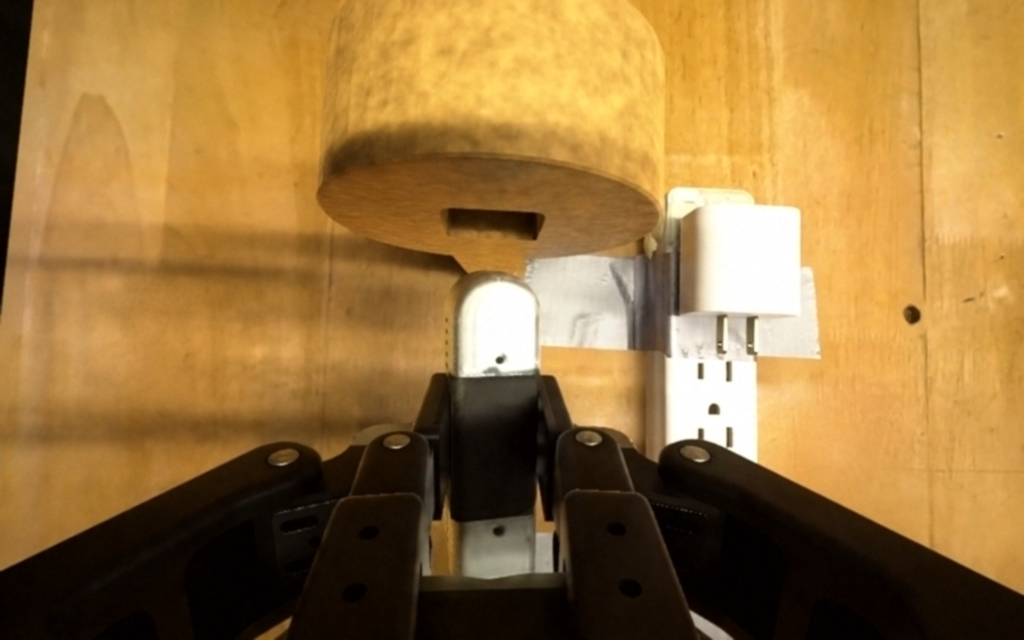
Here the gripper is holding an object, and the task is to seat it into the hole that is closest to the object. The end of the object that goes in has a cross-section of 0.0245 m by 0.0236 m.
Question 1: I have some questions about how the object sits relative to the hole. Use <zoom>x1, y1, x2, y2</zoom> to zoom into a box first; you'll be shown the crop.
<zoom>110, 10, 740, 640</zoom>
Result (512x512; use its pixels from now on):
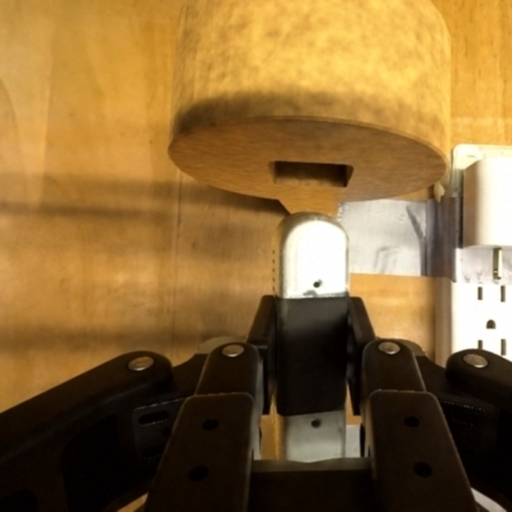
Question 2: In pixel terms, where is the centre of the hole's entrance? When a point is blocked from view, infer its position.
(310, 175)
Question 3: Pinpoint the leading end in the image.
(309, 211)
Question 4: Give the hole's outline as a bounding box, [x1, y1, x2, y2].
[265, 160, 356, 187]
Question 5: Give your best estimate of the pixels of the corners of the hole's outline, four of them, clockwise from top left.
(265, 160), (356, 164), (346, 187), (273, 184)
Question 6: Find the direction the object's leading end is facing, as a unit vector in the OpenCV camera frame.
[0.01, -0.99, -0.11]
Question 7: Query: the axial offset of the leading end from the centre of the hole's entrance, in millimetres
13.7
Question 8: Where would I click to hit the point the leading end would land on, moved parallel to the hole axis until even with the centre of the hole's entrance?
(311, 171)
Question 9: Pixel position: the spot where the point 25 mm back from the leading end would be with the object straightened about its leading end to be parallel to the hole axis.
(306, 287)
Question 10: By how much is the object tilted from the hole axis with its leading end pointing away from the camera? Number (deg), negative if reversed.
-11
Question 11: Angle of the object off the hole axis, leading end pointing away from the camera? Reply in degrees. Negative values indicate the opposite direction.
-11
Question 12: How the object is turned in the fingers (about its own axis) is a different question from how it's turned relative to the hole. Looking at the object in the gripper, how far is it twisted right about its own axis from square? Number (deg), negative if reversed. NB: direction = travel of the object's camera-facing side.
10
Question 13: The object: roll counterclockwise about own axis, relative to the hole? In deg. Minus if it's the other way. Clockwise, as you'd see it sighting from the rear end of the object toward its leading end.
-10
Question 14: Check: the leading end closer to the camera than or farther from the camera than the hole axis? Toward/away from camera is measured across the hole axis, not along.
Closer
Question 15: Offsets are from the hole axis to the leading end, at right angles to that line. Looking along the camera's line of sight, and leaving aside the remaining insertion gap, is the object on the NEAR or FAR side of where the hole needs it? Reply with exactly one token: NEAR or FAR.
NEAR
